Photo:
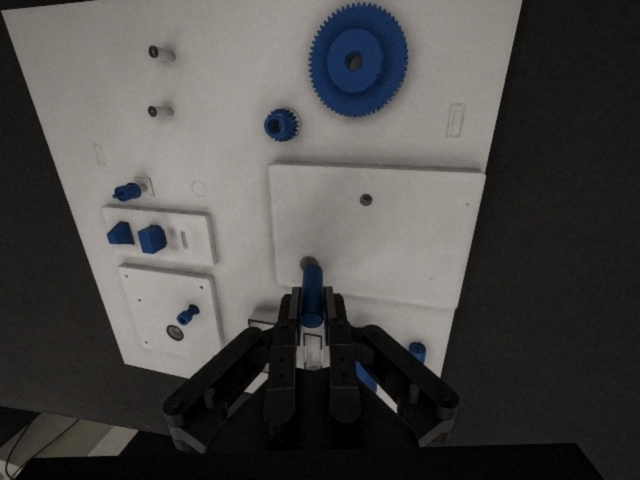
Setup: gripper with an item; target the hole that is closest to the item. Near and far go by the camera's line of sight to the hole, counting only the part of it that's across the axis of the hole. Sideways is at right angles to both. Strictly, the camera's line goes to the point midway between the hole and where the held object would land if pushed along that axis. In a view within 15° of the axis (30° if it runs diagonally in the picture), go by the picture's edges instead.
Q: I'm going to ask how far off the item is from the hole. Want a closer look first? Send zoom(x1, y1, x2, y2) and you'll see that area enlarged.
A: zoom(240, 230, 350, 340)
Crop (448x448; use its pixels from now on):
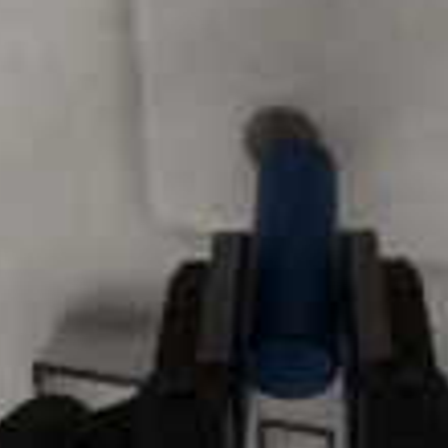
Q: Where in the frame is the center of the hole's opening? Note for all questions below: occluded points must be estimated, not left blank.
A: (283, 143)
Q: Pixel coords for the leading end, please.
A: (297, 170)
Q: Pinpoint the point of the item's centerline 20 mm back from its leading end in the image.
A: (295, 241)
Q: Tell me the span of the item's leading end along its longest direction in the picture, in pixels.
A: 81
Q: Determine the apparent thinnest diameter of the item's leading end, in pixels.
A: 61
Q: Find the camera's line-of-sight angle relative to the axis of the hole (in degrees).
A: 32
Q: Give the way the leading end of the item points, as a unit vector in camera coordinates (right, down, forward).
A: [0.00, -0.57, 0.82]
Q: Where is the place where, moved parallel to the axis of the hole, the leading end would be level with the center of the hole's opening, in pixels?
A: (309, 147)
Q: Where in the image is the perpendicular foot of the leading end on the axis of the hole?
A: (270, 165)
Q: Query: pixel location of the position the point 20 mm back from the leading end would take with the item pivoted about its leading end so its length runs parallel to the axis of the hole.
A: (267, 222)
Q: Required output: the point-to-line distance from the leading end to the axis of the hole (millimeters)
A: 5.6
